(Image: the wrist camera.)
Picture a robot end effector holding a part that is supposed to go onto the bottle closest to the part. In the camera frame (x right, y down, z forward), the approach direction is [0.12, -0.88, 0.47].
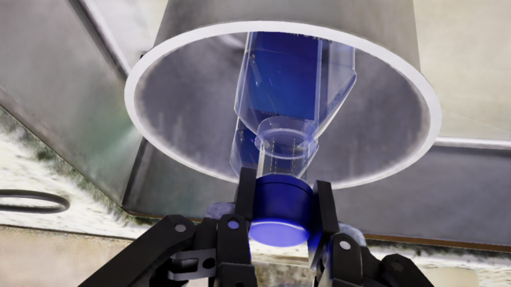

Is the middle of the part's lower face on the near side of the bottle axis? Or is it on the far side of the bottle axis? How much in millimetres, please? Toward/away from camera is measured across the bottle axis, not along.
Near side, 0.2 mm
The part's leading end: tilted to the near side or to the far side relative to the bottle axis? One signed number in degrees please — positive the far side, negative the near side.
10.5
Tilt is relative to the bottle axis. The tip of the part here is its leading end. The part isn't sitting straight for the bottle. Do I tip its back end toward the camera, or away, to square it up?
Away
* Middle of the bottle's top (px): [281, 183]
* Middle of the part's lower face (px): [280, 192]
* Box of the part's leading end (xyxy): [248, 174, 313, 208]
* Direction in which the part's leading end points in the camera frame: [0.12, -0.77, 0.62]
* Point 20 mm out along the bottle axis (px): [278, 222]
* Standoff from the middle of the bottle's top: 5.3 mm
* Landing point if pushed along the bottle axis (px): [281, 182]
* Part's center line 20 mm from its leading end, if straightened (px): [276, 233]
